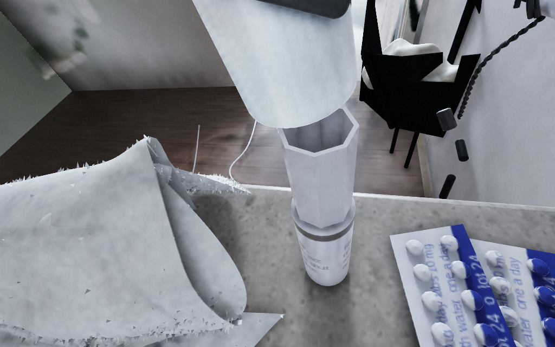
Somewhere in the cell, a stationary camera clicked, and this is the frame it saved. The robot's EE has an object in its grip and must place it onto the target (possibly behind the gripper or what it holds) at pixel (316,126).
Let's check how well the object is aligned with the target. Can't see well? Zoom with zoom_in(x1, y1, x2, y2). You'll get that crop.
zoom_in(200, 0, 440, 240)
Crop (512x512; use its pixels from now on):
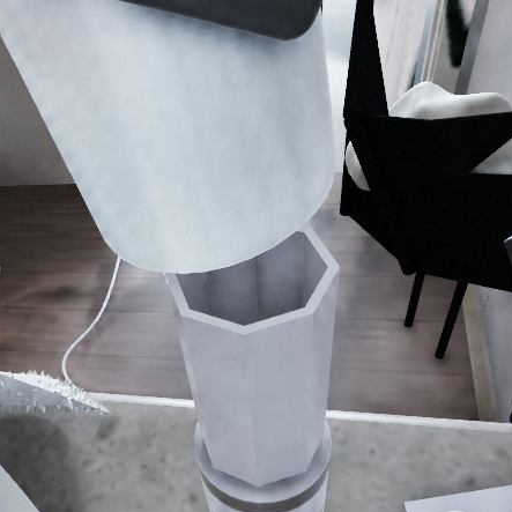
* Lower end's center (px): (215, 200)
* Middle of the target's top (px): (249, 269)
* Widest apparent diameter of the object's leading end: 236 px
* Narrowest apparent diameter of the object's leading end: 131 px
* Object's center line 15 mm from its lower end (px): (181, 84)
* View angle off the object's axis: 57 degrees
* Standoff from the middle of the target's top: 12.2 mm
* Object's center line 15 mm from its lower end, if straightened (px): (201, 80)
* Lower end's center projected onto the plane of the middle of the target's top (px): (224, 272)
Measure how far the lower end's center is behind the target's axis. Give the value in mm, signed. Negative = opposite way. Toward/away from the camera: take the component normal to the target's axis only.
0.0
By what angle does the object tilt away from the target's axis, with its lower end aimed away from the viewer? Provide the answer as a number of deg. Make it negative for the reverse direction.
-1
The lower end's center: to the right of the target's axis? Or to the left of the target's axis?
Left
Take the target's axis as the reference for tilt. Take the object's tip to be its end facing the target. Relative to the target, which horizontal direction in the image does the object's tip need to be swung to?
Left
